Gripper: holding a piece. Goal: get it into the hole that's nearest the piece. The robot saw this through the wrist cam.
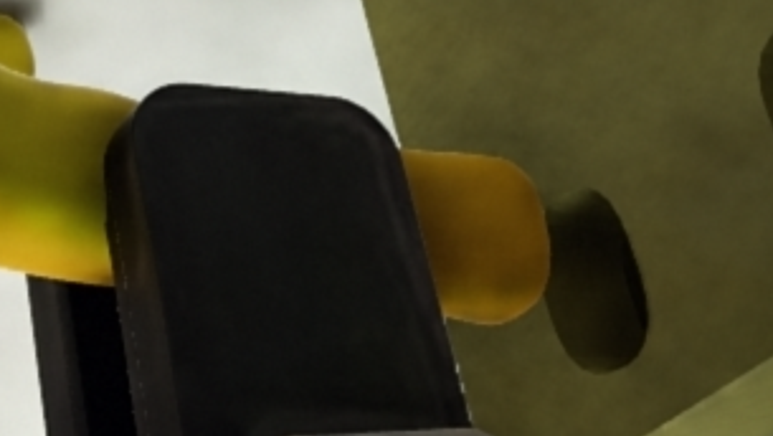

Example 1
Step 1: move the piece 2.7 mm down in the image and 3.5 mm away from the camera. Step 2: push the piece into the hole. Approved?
No. Tilt the piece's rear end 4 degrees down in the image and 6 degrees towards the camera, pivoting on its leading end. Then make that move, and slide it straight in.
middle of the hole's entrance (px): [589, 279]
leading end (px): [525, 241]
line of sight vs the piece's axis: 54 degrees
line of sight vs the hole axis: 46 degrees
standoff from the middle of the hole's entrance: 11.0 mm
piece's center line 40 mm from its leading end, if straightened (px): [96, 204]
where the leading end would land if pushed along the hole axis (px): [619, 250]
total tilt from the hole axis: 7 degrees
